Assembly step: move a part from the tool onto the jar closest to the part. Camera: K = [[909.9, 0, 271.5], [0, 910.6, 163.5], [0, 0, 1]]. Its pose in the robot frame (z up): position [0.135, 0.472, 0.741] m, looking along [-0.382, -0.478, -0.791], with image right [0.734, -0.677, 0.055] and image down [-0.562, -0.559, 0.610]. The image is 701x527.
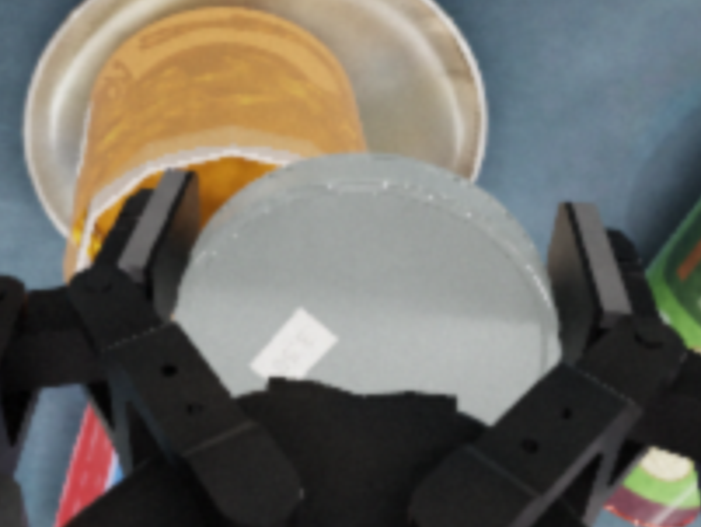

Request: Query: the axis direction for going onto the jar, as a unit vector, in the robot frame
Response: [0.00, 0.00, -1.00]
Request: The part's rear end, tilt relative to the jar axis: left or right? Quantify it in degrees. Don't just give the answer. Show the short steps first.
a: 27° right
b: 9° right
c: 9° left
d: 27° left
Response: Leading end at (362, 321)
10 mm back along its center line: (361, 347)
If it were straight, that would be at (368, 355)
The difference has a component of 6.9 px left
At about 4.53 px/mm, that's 6.9 / 4.53 = 1.5 mm
Its rear end leans asin(1.5 / 10) = 9° that way, so its leading end points right
Final answer: c
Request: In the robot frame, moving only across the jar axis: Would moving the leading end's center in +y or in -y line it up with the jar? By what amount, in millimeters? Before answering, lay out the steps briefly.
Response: Move right ≈ -30.8 mm, along [0.79, -0.61, 0.00]
Move away from the camera ≈ 4.8 mm, along [-0.61, -0.79, 0.00]
y: -30.8 × -0.61 + 4.8 × -0.79 = 15.0 mm
Final answer: +y, 15.0 mm
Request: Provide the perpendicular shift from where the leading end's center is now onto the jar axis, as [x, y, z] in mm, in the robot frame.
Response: [-27.2, 15.1, 0.0]
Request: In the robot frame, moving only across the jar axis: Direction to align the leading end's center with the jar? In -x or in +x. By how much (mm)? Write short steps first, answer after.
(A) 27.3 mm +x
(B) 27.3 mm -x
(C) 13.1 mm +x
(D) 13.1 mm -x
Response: Move right ≈ -30.8 mm, along [0.79, -0.61, 0.00]
Move away from the camera ≈ 4.8 mm, along [-0.61, -0.79, 0.00]
x: -30.8 × 0.79 + 4.8 × -0.61 = -27.3 mm
Final answer: B
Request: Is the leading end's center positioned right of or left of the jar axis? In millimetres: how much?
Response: Right, 30.8 mm
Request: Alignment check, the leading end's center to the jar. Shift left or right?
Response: Left
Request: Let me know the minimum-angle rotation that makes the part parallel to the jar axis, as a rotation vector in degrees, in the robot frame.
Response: [17, -2, 0]
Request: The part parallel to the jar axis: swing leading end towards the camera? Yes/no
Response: Yes
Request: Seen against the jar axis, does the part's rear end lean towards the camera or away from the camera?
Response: Towards
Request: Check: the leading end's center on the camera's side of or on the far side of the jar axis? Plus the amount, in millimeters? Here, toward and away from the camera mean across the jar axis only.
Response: Camera's side, 4.8 mm
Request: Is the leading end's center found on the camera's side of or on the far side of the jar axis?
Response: Camera's side
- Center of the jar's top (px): (229, 273)
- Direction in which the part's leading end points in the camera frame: [0.12, -0.40, 0.91]
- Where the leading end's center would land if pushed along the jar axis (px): (349, 247)
